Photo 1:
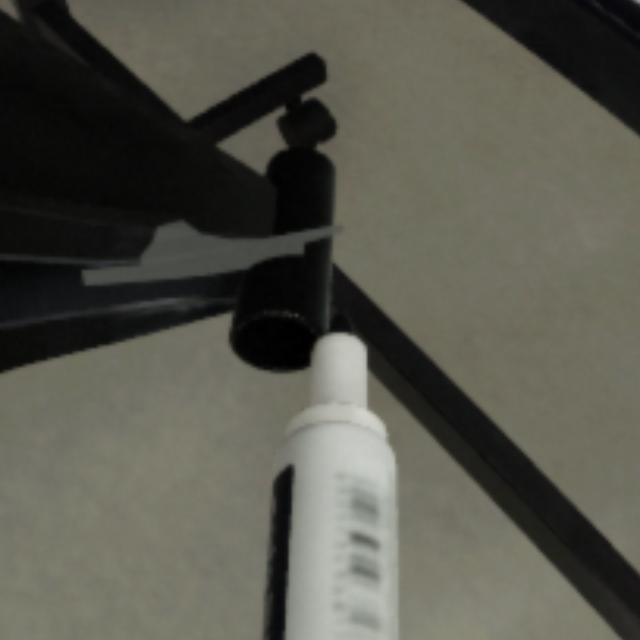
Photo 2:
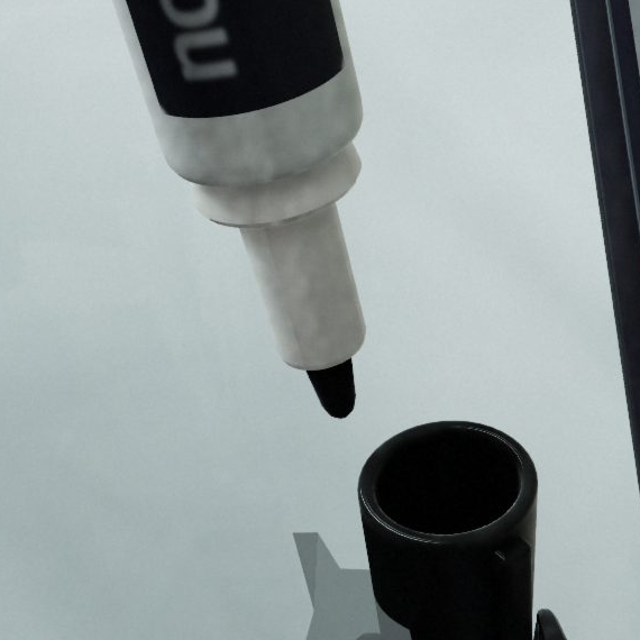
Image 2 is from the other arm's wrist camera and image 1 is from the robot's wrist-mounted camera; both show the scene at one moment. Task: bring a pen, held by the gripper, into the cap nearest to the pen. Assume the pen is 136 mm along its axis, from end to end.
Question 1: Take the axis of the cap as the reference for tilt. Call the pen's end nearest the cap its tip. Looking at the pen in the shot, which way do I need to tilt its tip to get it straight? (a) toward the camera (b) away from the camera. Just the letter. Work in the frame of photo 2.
b

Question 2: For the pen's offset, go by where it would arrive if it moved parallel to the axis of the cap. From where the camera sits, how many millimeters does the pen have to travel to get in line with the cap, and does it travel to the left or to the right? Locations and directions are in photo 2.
8 mm, to the right

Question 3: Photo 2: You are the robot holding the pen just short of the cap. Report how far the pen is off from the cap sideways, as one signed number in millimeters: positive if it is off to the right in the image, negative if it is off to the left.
-8 mm

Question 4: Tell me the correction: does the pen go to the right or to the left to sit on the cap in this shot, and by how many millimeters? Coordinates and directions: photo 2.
To the right, 8 millimeters

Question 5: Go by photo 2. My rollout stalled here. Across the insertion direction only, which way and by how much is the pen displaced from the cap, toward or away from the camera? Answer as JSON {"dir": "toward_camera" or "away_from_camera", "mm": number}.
{"dir": "away_from_camera", "mm": 9}

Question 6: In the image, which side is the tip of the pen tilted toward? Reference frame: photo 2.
Right

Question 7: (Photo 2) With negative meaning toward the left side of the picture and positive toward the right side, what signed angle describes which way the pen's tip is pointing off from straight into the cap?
+8°

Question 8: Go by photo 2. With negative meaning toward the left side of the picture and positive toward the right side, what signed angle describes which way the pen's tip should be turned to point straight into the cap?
-8°
